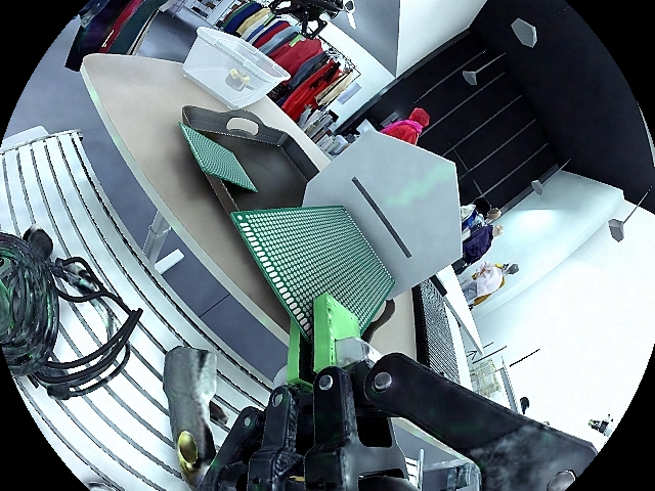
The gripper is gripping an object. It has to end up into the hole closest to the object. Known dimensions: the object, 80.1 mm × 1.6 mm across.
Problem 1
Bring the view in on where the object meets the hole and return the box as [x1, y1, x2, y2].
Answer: [200, 80, 480, 360]
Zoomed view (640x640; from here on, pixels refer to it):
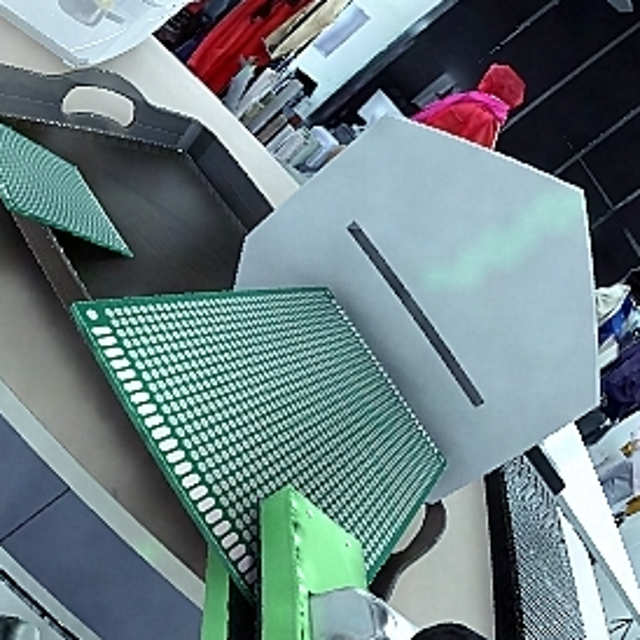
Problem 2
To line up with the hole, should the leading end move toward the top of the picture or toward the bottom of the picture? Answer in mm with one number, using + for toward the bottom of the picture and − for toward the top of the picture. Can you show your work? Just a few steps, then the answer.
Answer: Leading end at [386, 374], hole at [416, 313]
Gap along the axis ≈ 6.5 mm
Pushed straight in, it lands at [390, 371]
Its miss has a component of 59.9 px toward the bottom of the picture
Scale that way ≈ 2.64 px/mm
Offset = 59.9 / 2.64 = 22.7 mm
So: -22.7
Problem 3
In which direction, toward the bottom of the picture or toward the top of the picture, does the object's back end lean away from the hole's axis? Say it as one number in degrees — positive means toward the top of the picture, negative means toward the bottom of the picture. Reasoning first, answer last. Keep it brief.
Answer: Leading end at [386, 374]
50 mm back along its center line: [334, 403]
If it were straight, that would be at [344, 412]
The difference has a component of 7.0 px toward the top of the picture
At about 3.38 px/mm, that's 7.0 / 3.38 = 2.1 mm
Its back end leans asin(2.1 / 50) = 2° that way, so its leading end points toward the bottom of the picture
So: +2
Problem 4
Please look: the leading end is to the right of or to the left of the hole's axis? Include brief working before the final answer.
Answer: Leading end at [386, 374], hole at [416, 313]
Gap along the axis ≈ 6.5 mm
Pushed straight in, it lands at [390, 371]
Its miss has a component of 23.5 px to the left
Scale that way ≈ 2.61 px/mm
Offset = 23.5 / 2.61 = 9.0 mm
So: left
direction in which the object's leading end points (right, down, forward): [0.46, -0.17, 0.87]
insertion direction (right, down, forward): [0.40, -0.22, 0.89]
